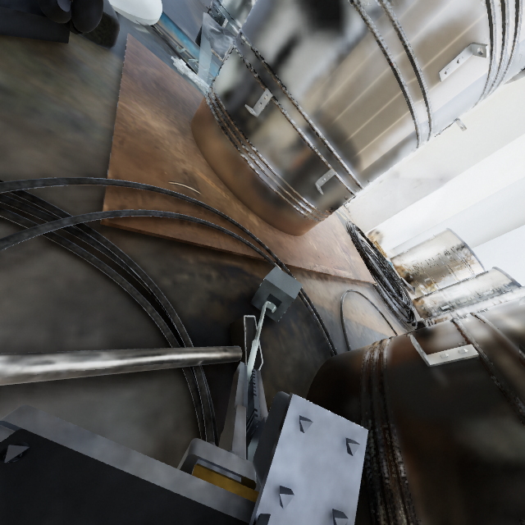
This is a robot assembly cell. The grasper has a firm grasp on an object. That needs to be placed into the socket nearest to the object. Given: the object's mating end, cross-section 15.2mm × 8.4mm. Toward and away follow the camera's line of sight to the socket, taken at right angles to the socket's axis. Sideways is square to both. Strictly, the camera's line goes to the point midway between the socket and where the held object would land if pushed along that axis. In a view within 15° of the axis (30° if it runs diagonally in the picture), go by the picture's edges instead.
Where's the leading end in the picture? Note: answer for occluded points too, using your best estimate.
[270, 304]

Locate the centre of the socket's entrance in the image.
[274, 300]

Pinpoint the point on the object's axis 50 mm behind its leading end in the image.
[263, 335]

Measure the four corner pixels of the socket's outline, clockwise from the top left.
[270, 293], [282, 302], [277, 307], [266, 299]

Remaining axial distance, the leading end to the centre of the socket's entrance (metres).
0.0132 m

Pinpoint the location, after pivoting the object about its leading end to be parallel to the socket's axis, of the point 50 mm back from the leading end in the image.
[251, 330]

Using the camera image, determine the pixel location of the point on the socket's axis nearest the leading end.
[270, 306]

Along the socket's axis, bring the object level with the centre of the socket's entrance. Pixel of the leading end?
[273, 299]

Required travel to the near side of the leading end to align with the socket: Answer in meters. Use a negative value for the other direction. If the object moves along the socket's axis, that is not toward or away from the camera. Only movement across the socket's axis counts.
-0.0015

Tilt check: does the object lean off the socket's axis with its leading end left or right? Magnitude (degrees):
Left, 15°

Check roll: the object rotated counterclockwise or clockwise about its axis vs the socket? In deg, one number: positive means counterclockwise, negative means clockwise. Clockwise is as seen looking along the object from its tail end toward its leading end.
0

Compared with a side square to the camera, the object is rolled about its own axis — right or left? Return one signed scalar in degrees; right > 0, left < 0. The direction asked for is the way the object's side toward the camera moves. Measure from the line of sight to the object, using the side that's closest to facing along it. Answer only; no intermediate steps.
18

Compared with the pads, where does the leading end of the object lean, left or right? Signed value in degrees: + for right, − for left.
0
